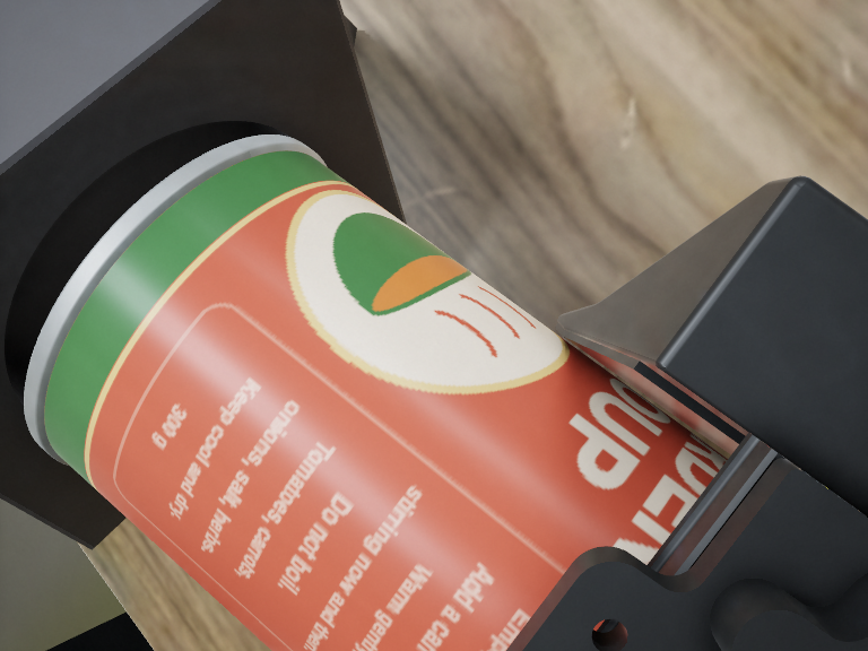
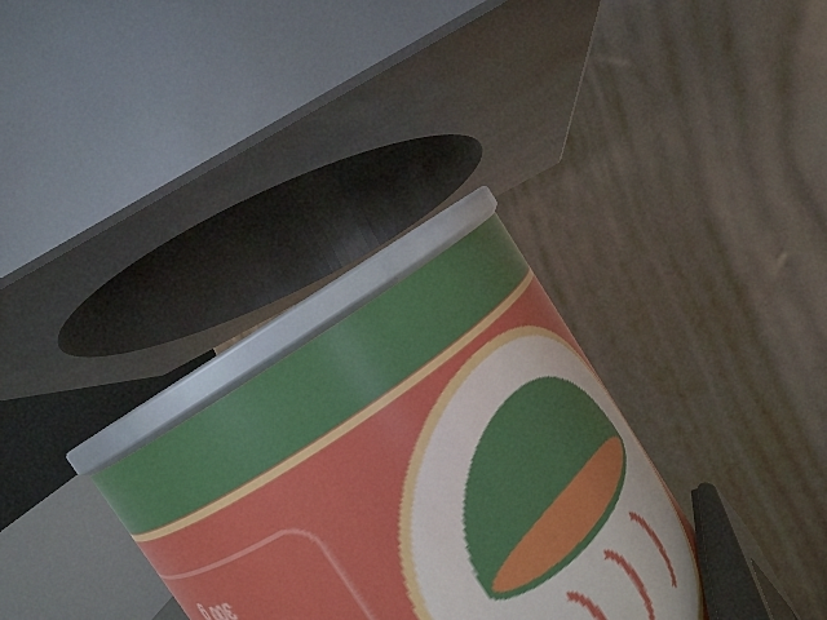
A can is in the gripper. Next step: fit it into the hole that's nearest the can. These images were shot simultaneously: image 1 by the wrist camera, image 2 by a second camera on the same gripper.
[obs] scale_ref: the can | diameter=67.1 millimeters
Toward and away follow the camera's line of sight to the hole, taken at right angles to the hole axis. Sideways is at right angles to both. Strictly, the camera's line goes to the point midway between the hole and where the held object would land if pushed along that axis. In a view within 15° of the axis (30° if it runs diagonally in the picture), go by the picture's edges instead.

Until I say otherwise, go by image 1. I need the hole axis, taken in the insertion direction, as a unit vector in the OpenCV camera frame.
[-0.71, -0.57, 0.42]
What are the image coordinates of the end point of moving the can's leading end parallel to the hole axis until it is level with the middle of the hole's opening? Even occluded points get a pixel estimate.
(159, 273)
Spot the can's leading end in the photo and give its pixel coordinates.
(190, 302)
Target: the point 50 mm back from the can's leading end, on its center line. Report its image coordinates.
(412, 483)
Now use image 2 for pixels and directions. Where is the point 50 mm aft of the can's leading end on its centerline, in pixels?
(471, 595)
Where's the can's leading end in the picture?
(285, 313)
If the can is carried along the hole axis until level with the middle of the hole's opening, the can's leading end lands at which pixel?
(257, 257)
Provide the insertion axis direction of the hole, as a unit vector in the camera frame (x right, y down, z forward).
[-0.46, -0.89, 0.07]
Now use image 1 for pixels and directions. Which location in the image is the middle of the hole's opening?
(183, 288)
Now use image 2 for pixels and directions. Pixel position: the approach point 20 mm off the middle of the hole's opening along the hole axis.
(343, 372)
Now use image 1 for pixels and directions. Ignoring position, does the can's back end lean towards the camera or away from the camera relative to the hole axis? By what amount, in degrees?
away, 10°
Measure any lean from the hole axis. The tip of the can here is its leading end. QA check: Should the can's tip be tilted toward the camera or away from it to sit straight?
The tip should be tilted 10° away from the camera.
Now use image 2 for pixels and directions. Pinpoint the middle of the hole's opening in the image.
(284, 255)
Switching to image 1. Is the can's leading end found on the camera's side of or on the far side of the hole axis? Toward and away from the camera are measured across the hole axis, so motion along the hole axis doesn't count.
camera's side
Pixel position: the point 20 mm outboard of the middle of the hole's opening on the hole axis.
(251, 351)
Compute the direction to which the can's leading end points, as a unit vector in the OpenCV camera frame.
[-0.77, -0.58, 0.25]
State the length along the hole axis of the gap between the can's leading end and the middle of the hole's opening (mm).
9 mm
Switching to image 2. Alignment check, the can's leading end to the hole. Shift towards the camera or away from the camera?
away
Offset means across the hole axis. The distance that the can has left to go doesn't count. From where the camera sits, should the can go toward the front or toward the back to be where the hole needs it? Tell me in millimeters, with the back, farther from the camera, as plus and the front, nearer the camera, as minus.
+7 mm
